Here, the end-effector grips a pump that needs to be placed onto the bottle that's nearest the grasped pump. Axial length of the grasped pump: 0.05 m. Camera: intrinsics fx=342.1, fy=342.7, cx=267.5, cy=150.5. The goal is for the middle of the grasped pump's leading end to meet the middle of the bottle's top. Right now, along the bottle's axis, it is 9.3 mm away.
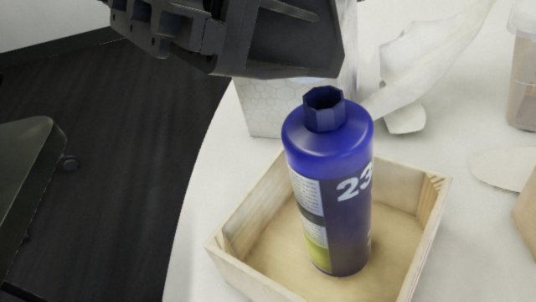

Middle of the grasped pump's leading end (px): [311, 68]
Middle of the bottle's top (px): [322, 97]
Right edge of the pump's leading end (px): [338, 63]
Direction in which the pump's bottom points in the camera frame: [0.23, 0.71, 0.66]
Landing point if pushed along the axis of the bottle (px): [312, 83]
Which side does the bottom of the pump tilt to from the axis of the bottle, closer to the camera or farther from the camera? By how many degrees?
Closer, 2.1 deg
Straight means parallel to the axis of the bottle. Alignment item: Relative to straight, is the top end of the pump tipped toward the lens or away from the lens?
The top end is tipped 2.1° away from the lens.
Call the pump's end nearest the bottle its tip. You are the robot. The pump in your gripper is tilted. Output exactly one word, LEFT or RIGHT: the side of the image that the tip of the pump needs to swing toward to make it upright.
LEFT
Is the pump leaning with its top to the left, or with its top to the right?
Top to the left
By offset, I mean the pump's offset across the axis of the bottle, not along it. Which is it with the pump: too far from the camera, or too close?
Too far from the camera, 13.7 mm.
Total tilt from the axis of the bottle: 3.1 deg
